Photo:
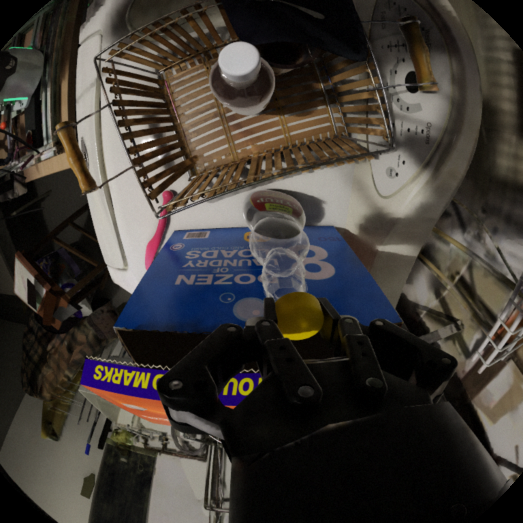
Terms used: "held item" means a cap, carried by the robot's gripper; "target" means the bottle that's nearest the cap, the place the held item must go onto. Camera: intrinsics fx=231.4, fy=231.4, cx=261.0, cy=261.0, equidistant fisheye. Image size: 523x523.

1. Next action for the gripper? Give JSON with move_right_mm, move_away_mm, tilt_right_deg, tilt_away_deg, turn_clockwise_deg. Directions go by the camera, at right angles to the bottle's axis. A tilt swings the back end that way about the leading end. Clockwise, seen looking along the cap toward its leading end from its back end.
{"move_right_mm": -6.5, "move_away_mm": -0.1, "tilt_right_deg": -1, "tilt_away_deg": -1, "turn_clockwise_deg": 0}
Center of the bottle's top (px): (285, 301)
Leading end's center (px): (296, 309)
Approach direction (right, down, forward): [-0.02, -0.51, 0.86]
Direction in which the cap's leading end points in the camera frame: [-0.03, -0.53, 0.85]
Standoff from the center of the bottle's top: 11.0 mm
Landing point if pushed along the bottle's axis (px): (294, 300)
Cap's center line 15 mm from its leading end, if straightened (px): (299, 324)
